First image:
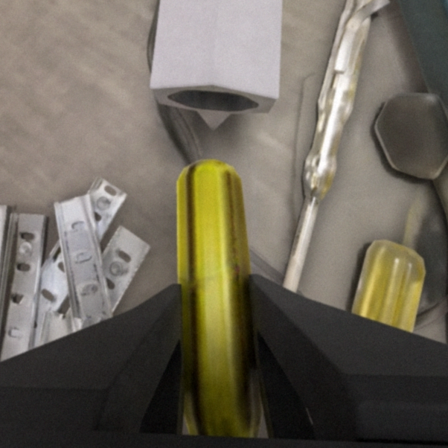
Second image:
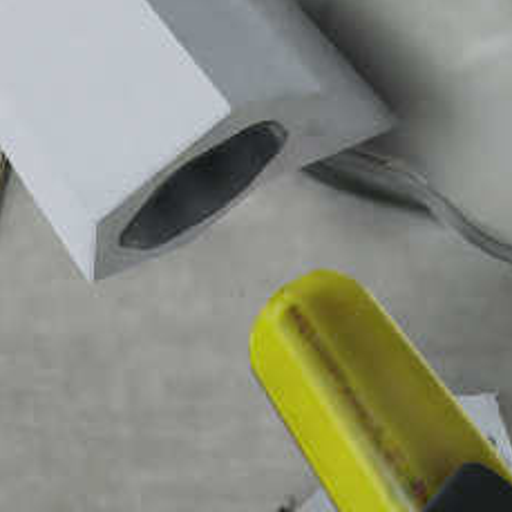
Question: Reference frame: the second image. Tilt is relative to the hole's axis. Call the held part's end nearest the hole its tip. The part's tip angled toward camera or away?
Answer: away
